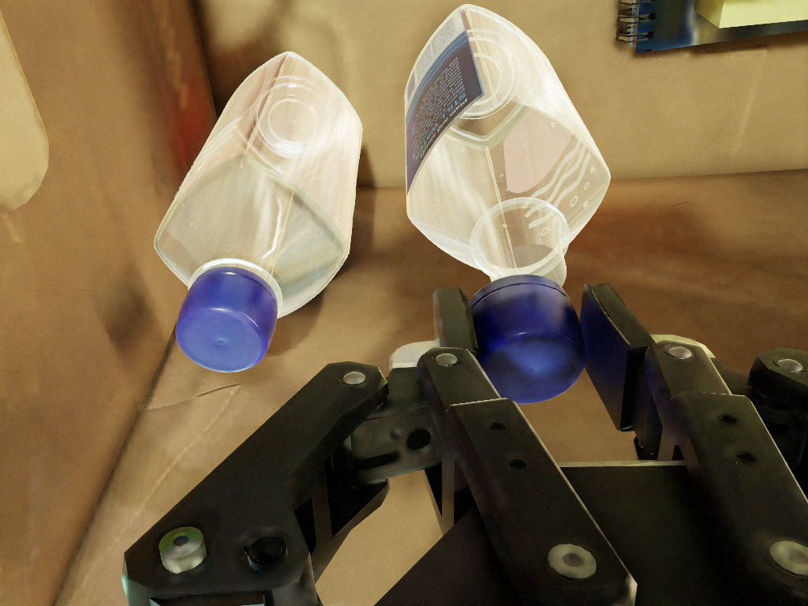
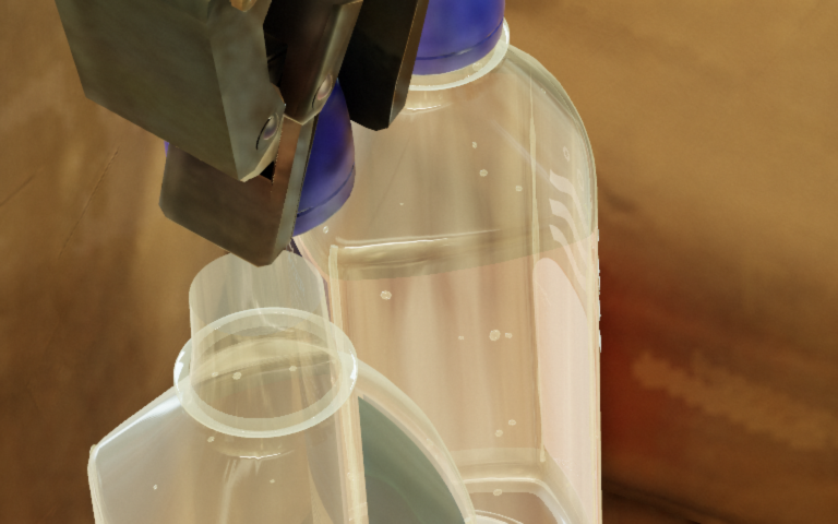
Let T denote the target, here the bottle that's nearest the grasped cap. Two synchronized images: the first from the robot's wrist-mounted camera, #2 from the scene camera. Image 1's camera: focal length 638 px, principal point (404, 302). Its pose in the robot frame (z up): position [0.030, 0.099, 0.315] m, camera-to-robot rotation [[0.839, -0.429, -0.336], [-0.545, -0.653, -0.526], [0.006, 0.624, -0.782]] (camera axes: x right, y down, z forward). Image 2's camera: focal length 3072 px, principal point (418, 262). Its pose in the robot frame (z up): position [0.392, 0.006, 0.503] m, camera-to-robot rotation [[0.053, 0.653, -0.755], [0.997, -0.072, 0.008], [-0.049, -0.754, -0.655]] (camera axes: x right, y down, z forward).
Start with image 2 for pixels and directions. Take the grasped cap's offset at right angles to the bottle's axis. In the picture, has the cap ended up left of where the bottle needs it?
No
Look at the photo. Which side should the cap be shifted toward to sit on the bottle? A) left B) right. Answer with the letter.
A
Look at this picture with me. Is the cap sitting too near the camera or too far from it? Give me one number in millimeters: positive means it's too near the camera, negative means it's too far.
-5.1 mm
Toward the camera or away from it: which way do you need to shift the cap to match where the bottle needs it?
Toward
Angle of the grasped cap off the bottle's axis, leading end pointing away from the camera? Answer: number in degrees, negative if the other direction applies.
-1
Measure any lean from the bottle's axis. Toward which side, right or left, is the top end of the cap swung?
left
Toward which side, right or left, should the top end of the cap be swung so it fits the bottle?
right
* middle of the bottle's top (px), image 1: (529, 275)
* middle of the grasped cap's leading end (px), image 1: (516, 313)
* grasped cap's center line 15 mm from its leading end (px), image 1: (525, 352)
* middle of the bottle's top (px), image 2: (256, 290)
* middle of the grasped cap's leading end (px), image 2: (267, 188)
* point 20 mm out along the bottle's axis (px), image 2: (246, 200)
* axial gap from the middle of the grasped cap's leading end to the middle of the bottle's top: 17.8 mm
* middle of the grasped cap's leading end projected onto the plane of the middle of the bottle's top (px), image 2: (275, 269)
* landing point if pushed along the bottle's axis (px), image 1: (508, 275)
